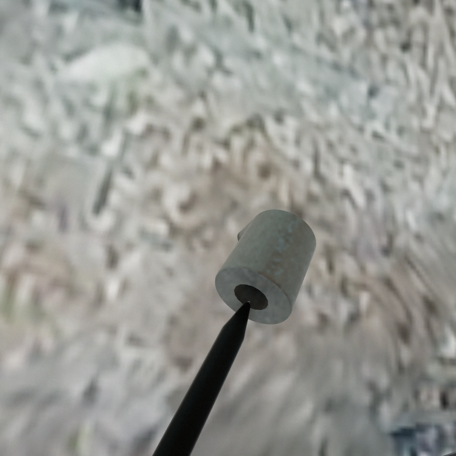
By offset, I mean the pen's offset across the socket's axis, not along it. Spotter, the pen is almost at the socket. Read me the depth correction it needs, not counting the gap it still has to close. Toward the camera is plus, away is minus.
+2 mm
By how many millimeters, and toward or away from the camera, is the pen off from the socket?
2 mm away from the camera.
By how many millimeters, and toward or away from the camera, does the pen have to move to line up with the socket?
2 mm toward the camera.
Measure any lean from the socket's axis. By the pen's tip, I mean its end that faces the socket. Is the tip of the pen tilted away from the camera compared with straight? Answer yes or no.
yes
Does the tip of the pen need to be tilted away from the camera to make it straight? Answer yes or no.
no
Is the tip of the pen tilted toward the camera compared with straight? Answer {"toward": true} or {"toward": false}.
{"toward": false}
